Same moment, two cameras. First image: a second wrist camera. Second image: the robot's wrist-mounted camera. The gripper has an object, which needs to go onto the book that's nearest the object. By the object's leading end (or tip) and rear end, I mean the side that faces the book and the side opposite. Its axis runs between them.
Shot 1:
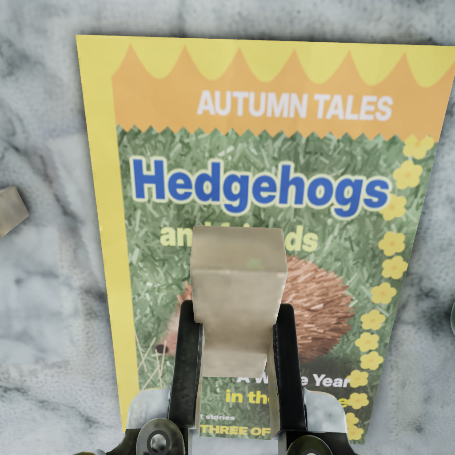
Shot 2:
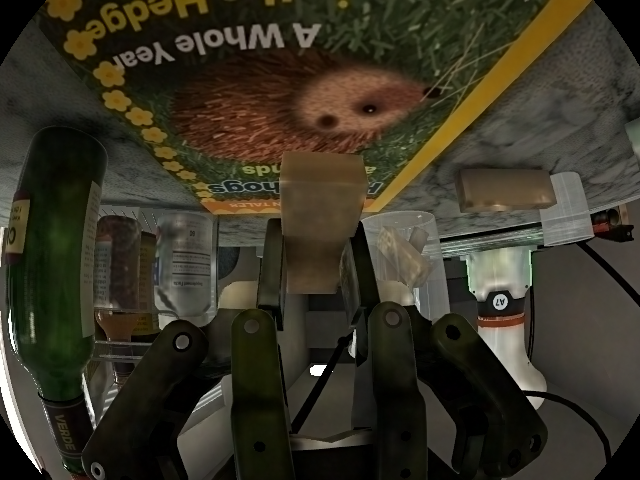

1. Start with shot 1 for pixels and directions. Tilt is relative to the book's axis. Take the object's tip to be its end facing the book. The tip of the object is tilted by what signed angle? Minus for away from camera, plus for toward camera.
+26°

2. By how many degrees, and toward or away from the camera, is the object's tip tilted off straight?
26 degrees, toward the camera.

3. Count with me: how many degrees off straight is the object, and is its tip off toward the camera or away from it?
26 degrees, toward the camera.

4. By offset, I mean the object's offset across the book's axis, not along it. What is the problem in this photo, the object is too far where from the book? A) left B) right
A

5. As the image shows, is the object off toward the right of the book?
No

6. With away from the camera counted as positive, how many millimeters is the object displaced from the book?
-14 mm
